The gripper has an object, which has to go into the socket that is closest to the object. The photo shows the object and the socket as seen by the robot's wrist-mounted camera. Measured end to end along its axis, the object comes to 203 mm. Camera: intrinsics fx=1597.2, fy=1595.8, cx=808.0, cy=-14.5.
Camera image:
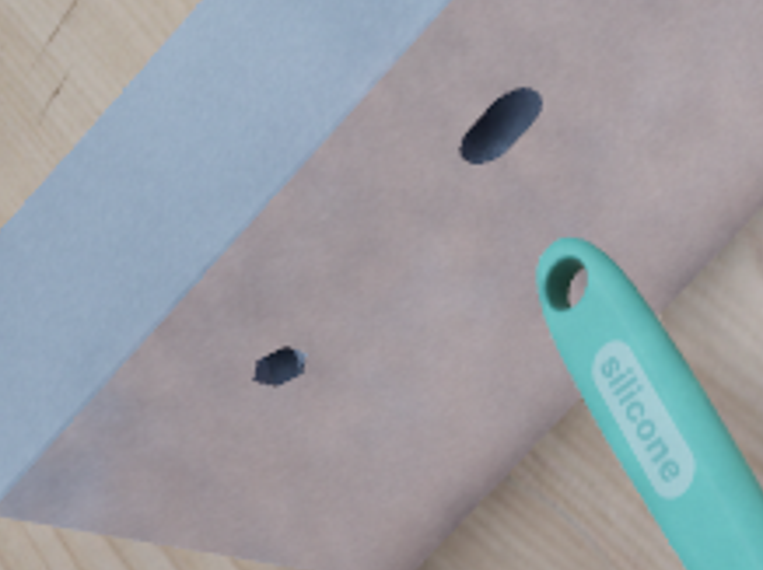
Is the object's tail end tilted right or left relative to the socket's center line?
right

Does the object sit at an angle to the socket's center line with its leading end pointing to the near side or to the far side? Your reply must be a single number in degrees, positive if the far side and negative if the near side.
-6

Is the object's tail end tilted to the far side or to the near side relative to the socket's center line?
far side

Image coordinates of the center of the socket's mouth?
(501,126)

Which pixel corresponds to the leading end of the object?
(554,247)

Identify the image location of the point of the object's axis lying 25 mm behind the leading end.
(633,378)

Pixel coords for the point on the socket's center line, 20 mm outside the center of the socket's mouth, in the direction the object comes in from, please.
(547,209)

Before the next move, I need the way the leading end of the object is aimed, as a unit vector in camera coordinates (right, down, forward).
[-0.52, -0.61, 0.60]

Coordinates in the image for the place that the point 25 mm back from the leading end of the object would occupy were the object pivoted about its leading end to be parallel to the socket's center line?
(623,373)

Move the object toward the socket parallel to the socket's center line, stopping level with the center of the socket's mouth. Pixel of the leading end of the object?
(486,125)

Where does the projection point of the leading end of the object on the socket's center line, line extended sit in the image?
(569,248)
